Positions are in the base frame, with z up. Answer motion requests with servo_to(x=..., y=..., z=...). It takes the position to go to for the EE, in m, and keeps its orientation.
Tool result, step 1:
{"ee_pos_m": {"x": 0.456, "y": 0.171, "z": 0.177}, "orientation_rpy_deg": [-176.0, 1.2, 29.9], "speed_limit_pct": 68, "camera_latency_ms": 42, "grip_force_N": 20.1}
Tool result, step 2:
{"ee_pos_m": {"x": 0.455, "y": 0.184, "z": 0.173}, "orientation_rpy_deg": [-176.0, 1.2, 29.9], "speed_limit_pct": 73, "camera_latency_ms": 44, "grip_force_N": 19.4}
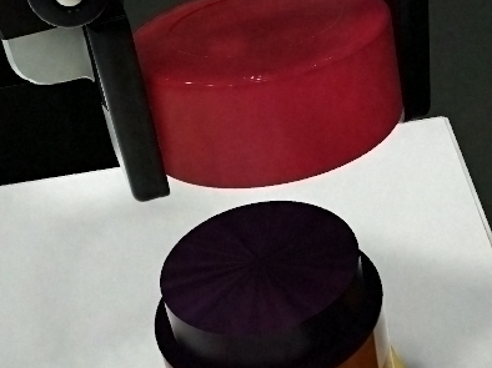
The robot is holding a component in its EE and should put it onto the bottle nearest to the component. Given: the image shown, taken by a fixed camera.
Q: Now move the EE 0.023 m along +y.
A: servo_to(x=0.455, y=0.207, z=0.173)
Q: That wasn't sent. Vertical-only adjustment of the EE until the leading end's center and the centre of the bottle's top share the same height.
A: servo_to(x=0.455, y=0.184, z=0.141)
